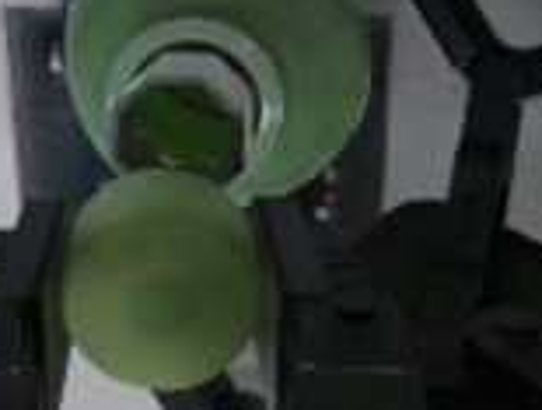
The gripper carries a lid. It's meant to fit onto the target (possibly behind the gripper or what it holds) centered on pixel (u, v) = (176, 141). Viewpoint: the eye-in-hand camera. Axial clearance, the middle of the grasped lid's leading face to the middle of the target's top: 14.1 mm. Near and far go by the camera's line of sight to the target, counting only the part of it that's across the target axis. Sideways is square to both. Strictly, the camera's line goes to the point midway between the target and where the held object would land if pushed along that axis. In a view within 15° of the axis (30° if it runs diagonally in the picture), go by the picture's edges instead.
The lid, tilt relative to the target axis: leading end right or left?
Left

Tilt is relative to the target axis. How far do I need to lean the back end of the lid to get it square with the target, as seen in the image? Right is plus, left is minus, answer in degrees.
-8°

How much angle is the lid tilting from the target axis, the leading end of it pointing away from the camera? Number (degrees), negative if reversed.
+6

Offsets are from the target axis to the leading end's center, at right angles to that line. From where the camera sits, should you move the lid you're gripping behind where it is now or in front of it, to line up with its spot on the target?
In front
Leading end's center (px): (161, 257)
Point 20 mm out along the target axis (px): (154, 186)
